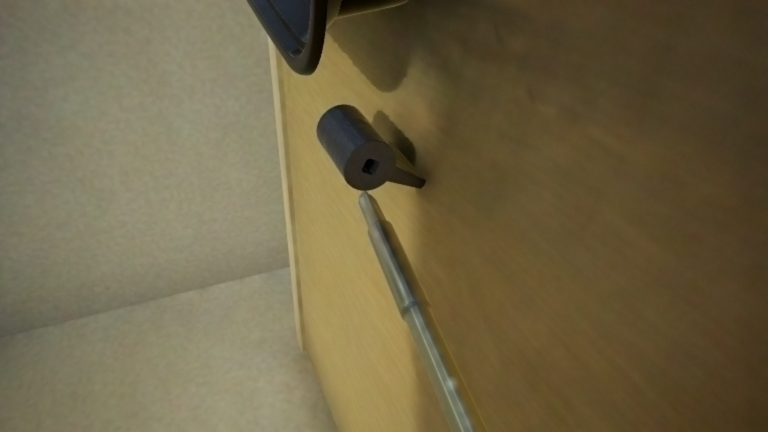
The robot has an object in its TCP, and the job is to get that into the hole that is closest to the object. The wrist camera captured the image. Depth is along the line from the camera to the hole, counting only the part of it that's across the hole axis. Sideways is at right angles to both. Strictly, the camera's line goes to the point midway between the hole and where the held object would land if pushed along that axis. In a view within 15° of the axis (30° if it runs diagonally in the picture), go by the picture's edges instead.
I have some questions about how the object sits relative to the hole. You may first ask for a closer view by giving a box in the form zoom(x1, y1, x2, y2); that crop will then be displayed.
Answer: zoom(300, 140, 430, 270)
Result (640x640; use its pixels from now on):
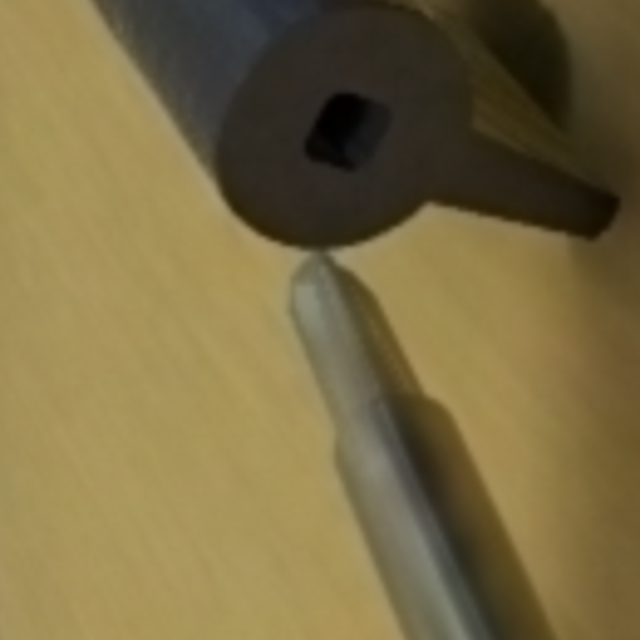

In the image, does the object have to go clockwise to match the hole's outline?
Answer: No.

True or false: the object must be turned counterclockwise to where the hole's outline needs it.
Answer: True

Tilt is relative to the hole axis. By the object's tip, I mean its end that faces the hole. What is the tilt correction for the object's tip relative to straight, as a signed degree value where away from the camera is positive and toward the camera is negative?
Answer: -6°

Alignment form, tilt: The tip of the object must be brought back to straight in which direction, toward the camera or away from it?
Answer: The tip must be brought back 6° toward the camera.

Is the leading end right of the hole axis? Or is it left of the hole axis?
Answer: Left

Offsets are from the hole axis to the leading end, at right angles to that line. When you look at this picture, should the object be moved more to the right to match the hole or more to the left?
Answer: right

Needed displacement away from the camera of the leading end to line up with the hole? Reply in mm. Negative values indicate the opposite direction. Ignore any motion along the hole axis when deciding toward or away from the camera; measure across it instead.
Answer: 4.7

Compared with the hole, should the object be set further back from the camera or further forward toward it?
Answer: Further back

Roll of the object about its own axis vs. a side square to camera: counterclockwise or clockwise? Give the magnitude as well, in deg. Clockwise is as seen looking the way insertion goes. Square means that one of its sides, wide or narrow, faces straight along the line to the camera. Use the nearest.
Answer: 25 degrees counterclockwise
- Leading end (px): [312, 259]
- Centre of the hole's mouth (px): [348, 131]
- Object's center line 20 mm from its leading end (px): [387, 428]
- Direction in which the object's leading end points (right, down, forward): [-0.26, -0.54, 0.80]
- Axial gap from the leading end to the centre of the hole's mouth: 15.0 mm
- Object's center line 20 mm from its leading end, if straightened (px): [432, 430]
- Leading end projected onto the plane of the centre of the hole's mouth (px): [234, 149]
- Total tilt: 9 degrees
